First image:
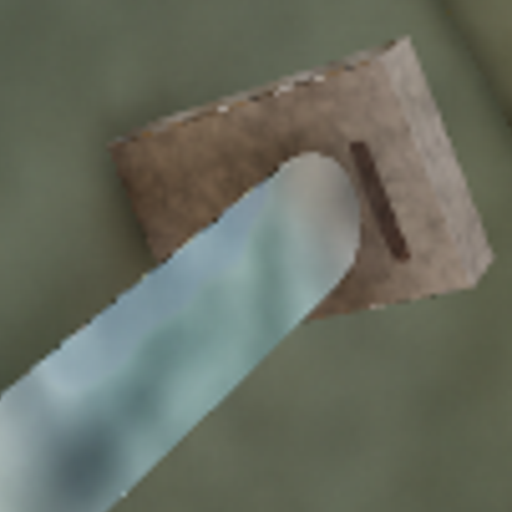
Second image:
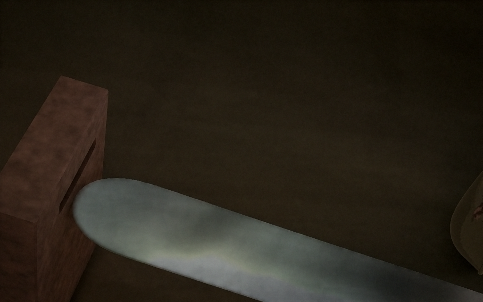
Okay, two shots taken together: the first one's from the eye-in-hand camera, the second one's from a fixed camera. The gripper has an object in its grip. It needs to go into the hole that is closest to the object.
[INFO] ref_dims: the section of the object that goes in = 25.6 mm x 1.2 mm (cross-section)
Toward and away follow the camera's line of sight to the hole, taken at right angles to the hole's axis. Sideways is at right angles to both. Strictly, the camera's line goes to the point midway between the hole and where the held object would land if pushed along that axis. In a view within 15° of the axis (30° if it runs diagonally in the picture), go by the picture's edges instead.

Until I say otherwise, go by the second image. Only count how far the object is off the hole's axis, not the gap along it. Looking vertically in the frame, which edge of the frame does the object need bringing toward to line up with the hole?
The top edge
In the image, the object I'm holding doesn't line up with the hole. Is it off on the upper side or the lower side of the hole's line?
lower
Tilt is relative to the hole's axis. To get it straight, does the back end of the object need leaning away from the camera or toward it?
Toward the camera
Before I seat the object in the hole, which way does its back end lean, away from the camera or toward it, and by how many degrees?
Away from the camera, by 6 degrees.
